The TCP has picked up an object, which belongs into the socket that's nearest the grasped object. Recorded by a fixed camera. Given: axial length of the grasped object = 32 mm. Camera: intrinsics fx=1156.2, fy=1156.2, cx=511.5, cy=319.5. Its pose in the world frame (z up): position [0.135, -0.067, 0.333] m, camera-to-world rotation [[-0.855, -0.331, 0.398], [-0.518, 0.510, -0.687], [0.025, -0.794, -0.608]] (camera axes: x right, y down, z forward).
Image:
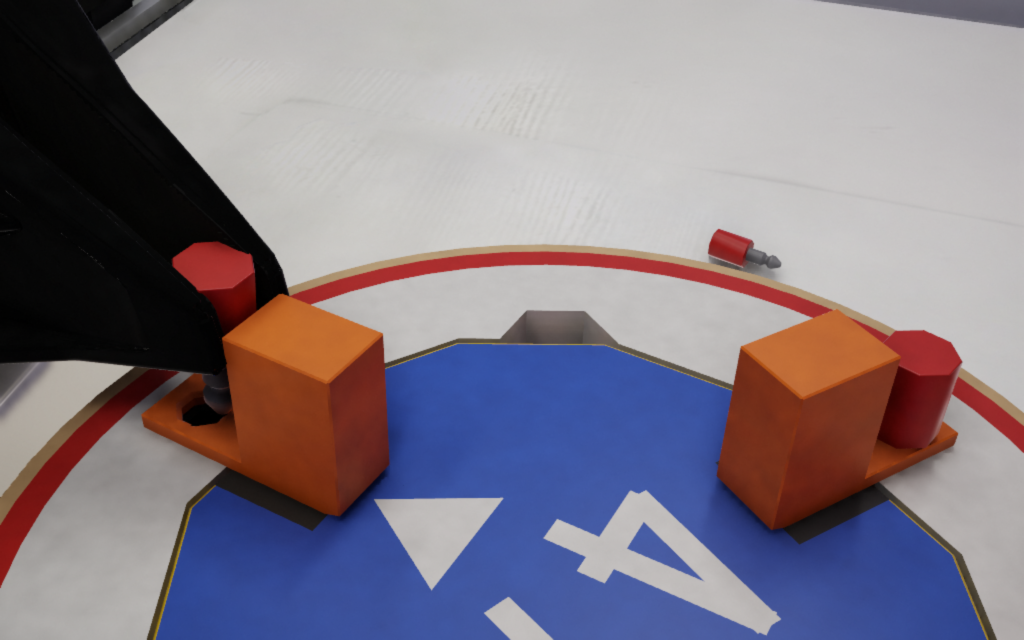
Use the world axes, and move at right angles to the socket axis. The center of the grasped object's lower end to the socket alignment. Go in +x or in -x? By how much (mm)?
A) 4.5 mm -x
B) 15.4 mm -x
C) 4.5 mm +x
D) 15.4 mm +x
C
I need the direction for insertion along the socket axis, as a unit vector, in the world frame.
[0.00, 0.00, -1.00]
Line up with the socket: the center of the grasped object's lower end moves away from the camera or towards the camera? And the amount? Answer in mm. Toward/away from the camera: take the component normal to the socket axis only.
away, 3.4 mm
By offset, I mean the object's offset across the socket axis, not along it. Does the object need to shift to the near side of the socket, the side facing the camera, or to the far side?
far
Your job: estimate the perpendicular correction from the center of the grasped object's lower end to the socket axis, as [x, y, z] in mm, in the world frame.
[4.5, 0.1, 0.0]
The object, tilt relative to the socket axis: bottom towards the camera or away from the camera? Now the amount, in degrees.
away, 4.4°
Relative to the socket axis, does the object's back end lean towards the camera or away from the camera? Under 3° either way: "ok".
towards
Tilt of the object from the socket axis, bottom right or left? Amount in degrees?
left, 3.9°
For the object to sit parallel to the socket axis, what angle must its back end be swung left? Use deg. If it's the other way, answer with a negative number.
3.9
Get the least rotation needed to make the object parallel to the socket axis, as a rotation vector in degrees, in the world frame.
[0, 6, 0]
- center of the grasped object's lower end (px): [223, 410]
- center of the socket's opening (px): [204, 407]
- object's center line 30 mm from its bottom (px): [213, 272]
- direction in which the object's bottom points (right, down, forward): [-0.11, 0.76, 0.64]
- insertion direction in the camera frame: [-0.02, 0.79, 0.61]
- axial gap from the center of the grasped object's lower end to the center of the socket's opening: 1.4 mm
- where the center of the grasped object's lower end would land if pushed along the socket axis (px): [224, 416]
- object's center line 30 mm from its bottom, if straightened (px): [198, 265]
